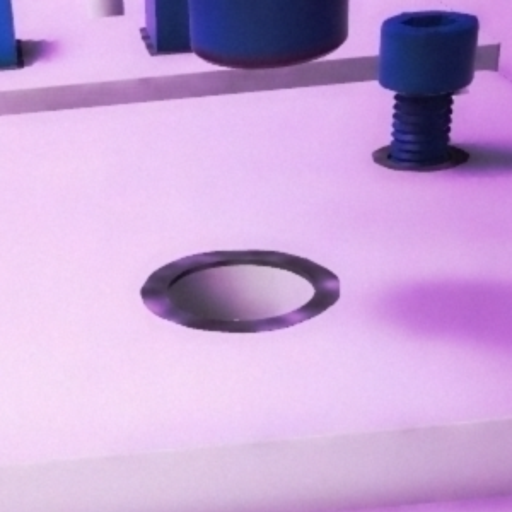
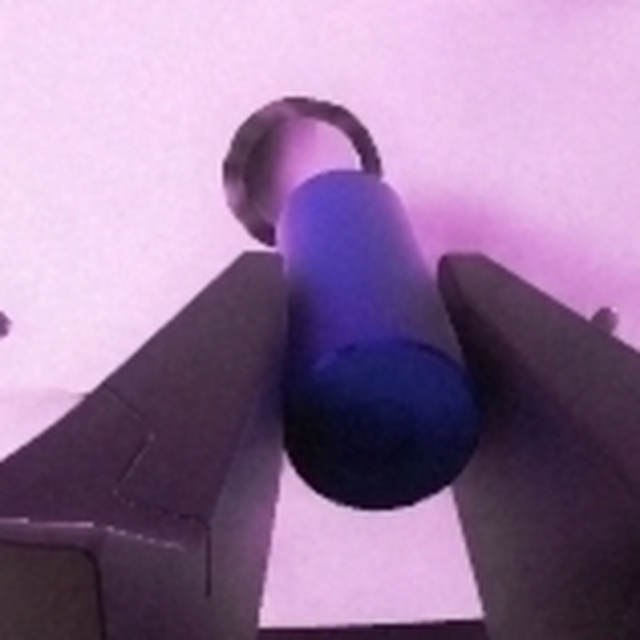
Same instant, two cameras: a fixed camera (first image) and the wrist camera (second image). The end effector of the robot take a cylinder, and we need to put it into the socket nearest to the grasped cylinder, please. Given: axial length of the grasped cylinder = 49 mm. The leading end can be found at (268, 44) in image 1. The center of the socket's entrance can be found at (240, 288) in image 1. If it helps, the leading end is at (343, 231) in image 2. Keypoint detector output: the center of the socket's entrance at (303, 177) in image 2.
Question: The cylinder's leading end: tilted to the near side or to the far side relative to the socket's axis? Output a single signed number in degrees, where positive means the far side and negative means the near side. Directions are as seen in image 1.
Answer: 4

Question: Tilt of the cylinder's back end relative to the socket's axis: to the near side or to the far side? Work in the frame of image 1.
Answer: near side

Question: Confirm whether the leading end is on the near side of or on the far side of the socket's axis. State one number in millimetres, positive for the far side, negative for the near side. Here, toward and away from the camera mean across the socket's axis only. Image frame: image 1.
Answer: 0

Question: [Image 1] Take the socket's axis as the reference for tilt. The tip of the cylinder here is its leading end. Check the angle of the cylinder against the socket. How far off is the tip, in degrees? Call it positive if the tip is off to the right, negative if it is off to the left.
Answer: +2°
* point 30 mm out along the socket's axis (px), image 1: (240, 10)
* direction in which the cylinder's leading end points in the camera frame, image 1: [0.12, 0.79, 0.60]
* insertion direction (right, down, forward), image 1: [0.08, 0.83, 0.55]
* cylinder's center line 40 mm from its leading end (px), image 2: (373, 380)
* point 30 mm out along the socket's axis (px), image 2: (322, 232)
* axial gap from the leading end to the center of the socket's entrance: 27 mm
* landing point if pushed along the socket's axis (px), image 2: (322, 182)
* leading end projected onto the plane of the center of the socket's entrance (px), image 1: (265, 288)
